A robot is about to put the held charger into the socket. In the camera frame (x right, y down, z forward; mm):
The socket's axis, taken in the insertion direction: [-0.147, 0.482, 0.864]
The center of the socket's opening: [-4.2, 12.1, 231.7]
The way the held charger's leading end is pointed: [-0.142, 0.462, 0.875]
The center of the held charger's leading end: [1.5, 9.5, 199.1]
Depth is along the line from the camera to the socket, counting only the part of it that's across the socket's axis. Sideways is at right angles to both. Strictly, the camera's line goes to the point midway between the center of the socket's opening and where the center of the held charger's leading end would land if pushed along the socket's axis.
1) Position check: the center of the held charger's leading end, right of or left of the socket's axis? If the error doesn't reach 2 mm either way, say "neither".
Right
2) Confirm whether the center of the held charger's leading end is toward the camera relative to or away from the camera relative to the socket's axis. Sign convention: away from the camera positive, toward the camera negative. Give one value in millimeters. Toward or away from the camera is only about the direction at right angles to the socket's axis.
-13
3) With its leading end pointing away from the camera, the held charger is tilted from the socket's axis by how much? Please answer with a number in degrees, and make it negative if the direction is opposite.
1
